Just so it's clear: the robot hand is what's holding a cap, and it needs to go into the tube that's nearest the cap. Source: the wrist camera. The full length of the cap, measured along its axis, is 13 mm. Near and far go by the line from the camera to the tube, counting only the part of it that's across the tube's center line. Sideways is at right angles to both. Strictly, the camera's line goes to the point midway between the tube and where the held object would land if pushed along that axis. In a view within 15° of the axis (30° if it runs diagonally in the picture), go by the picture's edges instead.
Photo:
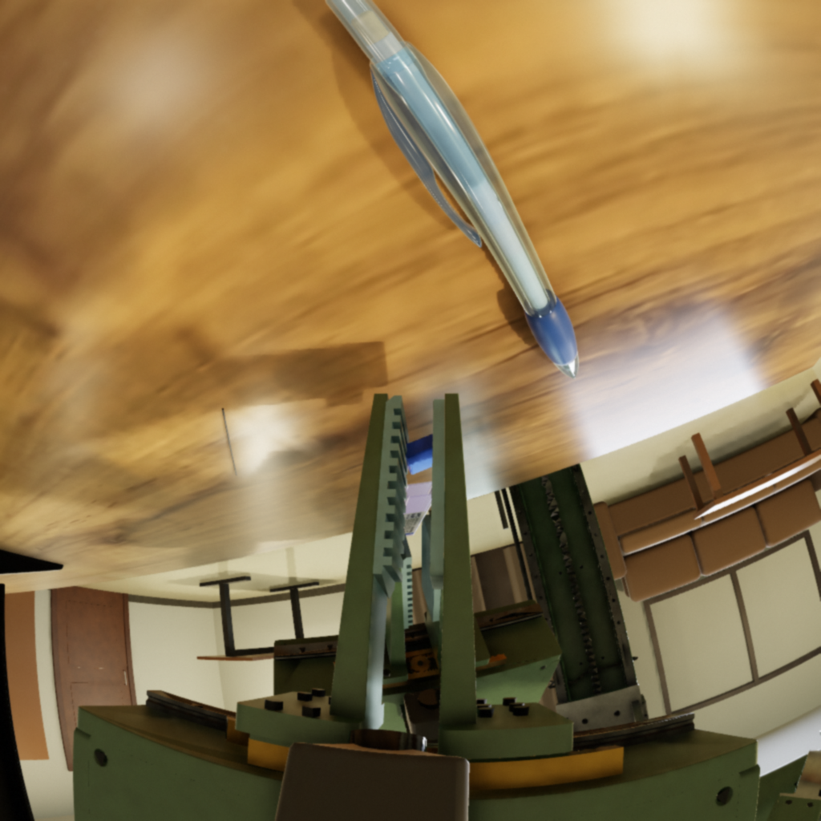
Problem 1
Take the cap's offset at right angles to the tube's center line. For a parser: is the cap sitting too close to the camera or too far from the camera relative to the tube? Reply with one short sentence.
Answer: It is too far from the camera.
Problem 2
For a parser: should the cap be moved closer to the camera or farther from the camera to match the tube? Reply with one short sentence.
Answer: It should be moved closer to the camera.
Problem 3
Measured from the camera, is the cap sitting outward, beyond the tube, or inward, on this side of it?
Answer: Outward
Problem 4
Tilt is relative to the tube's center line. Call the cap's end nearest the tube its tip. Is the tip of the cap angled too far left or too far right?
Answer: Too far right
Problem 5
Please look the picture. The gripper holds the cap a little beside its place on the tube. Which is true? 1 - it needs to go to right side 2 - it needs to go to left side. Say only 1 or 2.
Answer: 1
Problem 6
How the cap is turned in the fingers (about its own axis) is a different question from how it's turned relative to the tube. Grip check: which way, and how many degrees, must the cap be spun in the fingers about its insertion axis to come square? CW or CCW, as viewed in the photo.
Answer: CW 25.4°
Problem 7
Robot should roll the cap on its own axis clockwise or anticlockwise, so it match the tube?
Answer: clockwise
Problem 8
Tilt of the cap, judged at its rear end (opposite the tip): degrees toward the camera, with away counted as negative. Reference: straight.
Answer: -3.7°
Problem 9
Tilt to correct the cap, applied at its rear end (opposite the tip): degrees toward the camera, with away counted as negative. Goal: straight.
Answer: 3.7°
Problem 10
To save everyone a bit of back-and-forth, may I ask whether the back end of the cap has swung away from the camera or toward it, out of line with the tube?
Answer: Away
